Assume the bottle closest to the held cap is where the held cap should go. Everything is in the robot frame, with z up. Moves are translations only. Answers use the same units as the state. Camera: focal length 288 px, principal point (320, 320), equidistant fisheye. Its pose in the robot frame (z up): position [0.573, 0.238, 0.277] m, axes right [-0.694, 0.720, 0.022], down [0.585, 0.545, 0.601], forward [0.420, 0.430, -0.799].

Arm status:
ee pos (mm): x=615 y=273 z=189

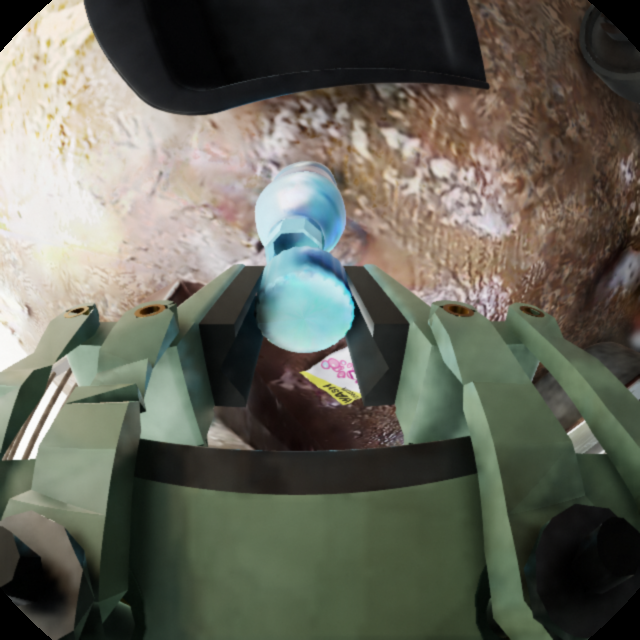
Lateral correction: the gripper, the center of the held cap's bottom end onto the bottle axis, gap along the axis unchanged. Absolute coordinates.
x=618 y=269 z=189
